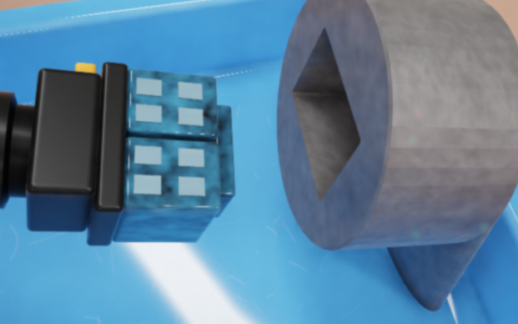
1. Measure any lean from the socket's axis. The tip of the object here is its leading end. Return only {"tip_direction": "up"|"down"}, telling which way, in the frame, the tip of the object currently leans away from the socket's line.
{"tip_direction": "down"}

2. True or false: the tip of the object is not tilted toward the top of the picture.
True

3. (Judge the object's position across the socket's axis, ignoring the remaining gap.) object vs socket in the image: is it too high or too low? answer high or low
low

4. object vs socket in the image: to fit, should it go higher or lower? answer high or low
high

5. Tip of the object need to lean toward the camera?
No

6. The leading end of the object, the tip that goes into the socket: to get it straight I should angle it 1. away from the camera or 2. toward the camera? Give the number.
1

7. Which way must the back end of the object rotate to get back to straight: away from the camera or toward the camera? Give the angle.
Toward the camera, 2°

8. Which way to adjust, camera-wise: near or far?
Far.
